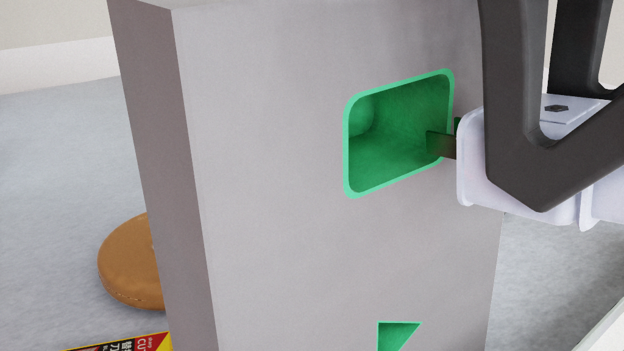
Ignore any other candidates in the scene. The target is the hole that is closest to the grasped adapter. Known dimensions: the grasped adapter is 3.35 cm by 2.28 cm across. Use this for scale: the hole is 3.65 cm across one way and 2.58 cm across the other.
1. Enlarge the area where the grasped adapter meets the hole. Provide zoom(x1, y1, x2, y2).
zoom(320, 20, 570, 270)
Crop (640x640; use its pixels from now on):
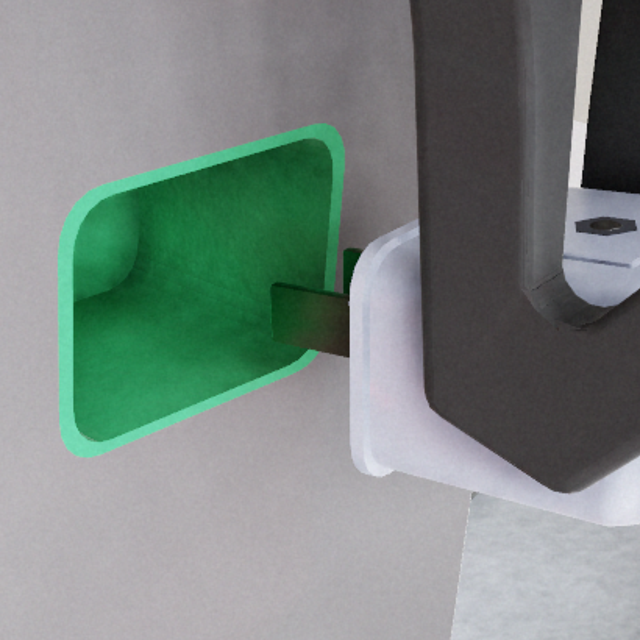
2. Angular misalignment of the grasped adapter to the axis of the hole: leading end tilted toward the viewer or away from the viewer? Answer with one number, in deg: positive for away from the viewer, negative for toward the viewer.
-3
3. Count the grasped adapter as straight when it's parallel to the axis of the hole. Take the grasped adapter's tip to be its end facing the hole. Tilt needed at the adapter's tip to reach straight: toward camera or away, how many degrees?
Away, 3°
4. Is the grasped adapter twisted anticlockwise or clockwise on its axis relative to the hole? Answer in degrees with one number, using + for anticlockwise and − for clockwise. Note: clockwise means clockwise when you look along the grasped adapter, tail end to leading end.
0
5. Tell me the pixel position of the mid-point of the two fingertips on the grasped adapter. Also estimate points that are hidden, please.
(573, 374)
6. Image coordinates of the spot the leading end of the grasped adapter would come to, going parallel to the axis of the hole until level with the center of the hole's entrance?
(280, 282)
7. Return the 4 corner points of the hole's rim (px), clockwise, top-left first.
(72, 206), (336, 129), (318, 353), (73, 455)
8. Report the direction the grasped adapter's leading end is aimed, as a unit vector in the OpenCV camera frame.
[-0.69, -0.21, 0.70]
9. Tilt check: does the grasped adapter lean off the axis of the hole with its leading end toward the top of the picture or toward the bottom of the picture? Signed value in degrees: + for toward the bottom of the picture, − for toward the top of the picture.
+8
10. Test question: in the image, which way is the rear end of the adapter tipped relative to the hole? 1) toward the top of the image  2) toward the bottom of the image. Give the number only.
1
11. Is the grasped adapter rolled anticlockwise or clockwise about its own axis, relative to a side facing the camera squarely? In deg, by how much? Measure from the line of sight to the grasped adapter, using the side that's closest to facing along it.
anticlockwise, 23°
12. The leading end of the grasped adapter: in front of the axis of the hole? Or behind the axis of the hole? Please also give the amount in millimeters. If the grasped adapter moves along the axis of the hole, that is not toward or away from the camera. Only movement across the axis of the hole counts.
behind, 11 mm
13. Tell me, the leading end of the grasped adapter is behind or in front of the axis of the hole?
behind
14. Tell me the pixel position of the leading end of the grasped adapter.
(310, 293)
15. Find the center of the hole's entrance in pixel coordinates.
(208, 287)
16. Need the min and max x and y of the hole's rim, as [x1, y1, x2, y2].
[72, 129, 336, 455]
